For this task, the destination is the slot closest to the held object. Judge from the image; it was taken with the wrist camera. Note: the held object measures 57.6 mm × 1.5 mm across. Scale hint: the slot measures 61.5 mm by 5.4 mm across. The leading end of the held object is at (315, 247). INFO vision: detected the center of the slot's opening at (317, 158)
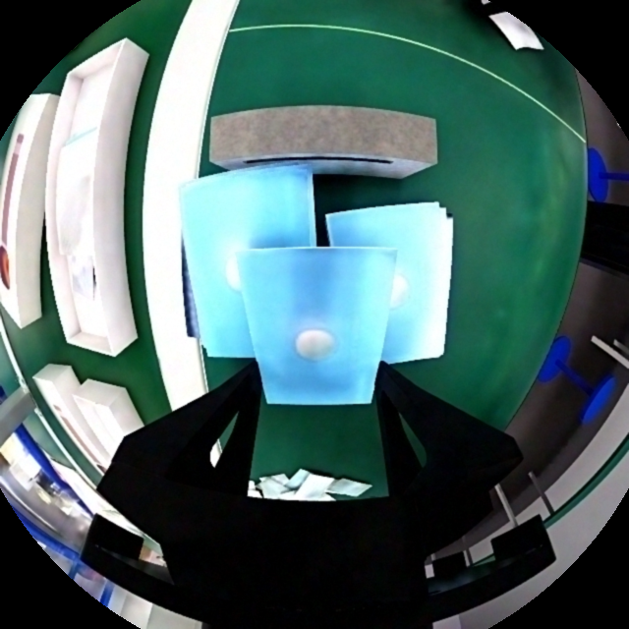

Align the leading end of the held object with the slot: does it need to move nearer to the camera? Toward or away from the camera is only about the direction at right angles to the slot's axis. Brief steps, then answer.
Leading end at (315, 247), slot at (317, 158)
Gap along the axis ≈ 35.5 mm
Pushed straight in, it lands at (315, 146)
Its miss has a component of 11.9 px nearer to the camera
Scale that way ≈ 0.66 px/mm
Offset = 11.9 / 0.66 = 18.0 mm
Final answer: no

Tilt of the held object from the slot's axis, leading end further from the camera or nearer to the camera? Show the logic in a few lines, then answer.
If it were straight, the held object would be seen about 97° from end-on
It's seen about 108° from end-on
Its back end leans 108 - 97 = 11° further from the camera, so its leading end points nearer to the camera
Final answer: nearer

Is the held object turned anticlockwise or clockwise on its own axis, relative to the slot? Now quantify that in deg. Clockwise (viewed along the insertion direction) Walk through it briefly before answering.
Across its leading end, its midline runs from (235, 250) to (397, 248)
Matched to the slot, that would run from (235, 250) to (397, 248)
So it's rolled about 0°
Final answer: 0°

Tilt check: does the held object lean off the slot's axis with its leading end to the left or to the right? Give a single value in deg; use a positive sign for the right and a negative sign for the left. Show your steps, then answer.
Leading end at (315, 247)
50 mm back along its center line: (318, 356)
If it were straight, that would be at (315, 369)
The difference has a component of 2.5 px to the right
At about 2.31 px/mm, that's 2.5 / 2.31 = 1.1 mm
Its back end leans asin(1.1 / 50) = 1° that way, so its leading end points to the left
Final answer: -1

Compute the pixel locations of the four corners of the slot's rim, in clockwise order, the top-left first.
(241, 161), (394, 161), (390, 163), (245, 163)

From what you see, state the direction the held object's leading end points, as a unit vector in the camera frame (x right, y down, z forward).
[-0.02, -0.84, -0.55]

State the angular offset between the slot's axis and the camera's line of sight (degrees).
76
